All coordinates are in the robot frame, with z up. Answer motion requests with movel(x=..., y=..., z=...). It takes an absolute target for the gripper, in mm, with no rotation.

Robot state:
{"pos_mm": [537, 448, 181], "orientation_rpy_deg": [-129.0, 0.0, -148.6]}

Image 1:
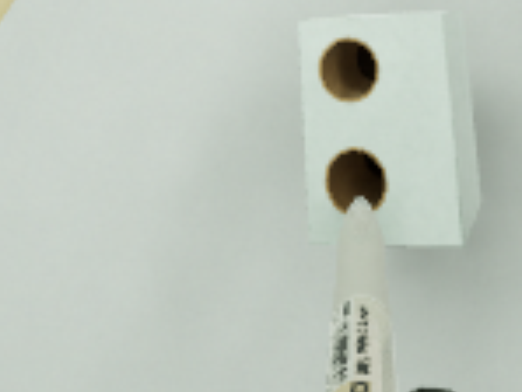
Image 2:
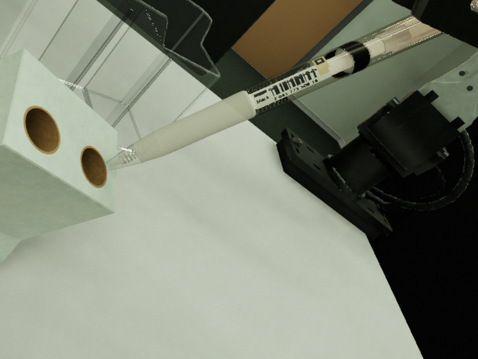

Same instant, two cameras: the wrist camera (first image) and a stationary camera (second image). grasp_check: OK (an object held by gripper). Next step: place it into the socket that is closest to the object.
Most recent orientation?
[-129.0, 0.0, -148.6]
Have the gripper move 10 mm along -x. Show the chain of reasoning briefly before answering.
Now at [537, 448, 181]
Move by [-10, 0, 0]
x: 537 - 10 = 527
y: 448 + 0 = 448
z: 181 + 0 = 181
Final answer: movel(x=527, y=448, z=181)
